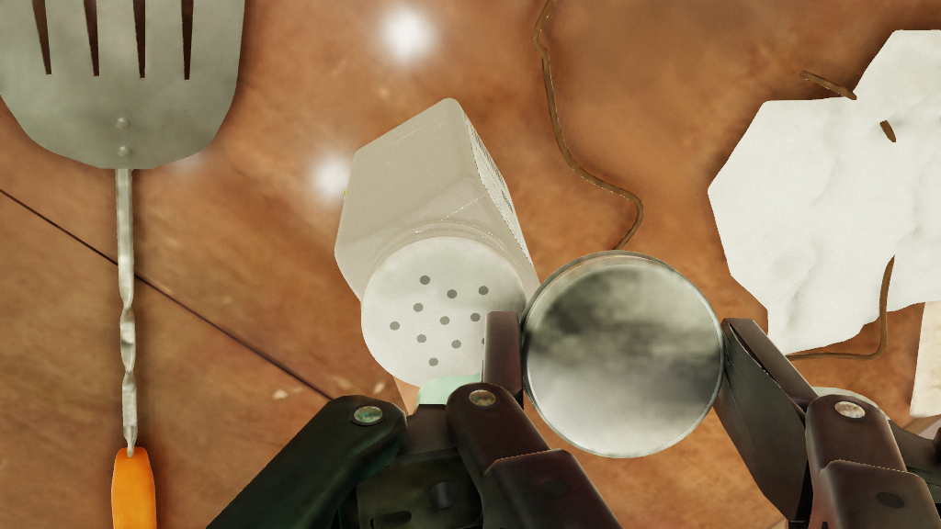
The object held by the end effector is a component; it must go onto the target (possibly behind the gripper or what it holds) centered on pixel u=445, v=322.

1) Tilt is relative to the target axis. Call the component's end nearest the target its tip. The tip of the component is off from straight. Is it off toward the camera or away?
away
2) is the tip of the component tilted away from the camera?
yes
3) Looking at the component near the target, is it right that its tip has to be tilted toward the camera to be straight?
Yes
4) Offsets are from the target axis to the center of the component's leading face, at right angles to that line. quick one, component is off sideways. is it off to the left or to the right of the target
to the right
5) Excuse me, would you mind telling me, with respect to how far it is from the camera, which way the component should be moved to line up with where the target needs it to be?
Nearer the camera
